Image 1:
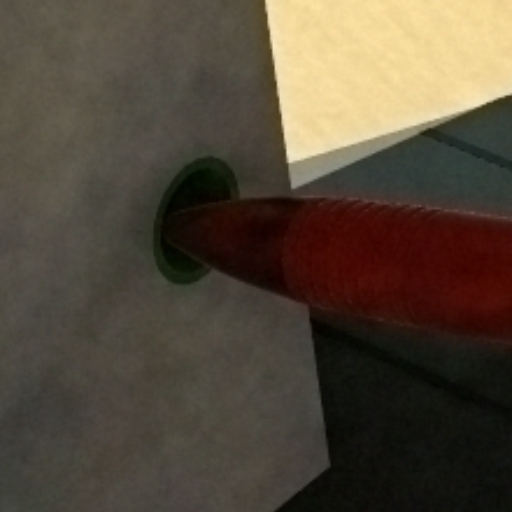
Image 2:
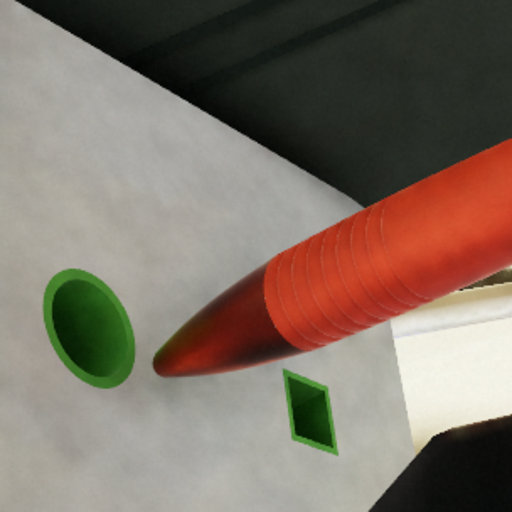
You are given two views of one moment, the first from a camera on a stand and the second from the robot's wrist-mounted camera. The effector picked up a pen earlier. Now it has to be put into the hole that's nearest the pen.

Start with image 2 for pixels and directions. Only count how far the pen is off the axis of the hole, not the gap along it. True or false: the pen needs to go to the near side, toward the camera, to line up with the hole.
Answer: True
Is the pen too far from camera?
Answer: Yes
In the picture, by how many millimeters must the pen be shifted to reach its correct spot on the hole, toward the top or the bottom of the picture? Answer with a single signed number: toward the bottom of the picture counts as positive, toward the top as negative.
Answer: -7 mm
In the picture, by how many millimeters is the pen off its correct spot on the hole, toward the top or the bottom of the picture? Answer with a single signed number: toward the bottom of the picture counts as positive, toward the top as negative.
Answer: +7 mm
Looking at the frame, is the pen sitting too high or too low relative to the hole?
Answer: Too low
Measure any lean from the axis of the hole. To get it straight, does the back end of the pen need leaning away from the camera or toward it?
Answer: Away from the camera
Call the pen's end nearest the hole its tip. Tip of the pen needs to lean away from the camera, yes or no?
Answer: No
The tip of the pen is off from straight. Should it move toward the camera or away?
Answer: toward
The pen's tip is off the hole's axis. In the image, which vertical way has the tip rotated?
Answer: Up
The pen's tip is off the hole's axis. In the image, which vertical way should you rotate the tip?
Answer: Down
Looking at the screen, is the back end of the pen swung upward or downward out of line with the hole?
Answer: downward
